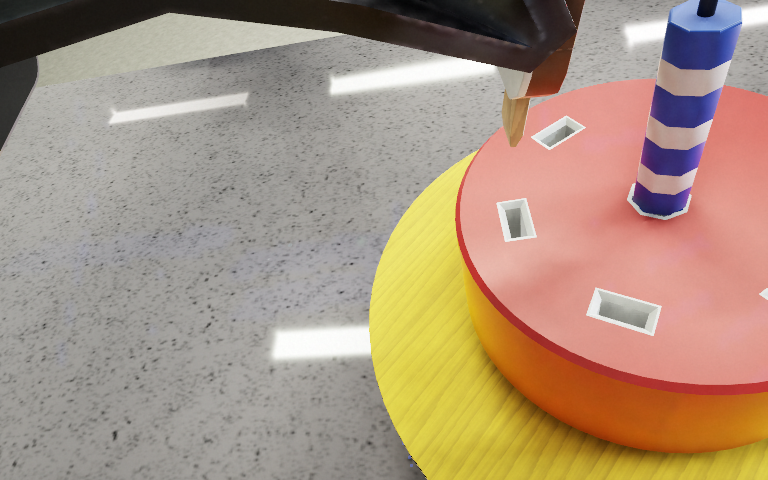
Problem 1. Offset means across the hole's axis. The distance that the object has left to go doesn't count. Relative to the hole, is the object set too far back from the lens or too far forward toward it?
Too far back from the lens, 2.0 mm.
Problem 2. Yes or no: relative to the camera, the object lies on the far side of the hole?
Yes
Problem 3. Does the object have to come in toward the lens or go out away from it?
in
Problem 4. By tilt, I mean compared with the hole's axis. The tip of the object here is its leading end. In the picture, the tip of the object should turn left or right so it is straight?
right
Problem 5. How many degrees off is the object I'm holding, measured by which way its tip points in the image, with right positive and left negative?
-9°
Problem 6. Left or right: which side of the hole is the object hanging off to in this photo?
left
